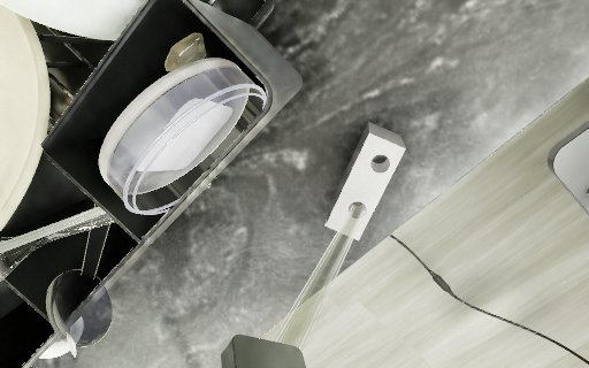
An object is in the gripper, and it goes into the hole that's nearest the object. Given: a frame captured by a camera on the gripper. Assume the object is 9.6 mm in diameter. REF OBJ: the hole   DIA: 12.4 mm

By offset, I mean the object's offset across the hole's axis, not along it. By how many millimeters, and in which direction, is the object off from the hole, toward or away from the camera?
2 mm toward the camera
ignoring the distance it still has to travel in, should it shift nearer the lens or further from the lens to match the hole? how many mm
further from the lens, 2 mm
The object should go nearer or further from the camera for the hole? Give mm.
Further, 2 mm.
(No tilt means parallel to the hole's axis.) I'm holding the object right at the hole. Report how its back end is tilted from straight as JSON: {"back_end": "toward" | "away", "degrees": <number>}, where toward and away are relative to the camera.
{"back_end": "toward", "degrees": 4.1}
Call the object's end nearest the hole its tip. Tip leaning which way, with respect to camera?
Away from the camera.
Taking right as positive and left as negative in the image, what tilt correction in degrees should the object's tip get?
-7.4°
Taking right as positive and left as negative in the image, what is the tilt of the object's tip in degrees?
7.4°
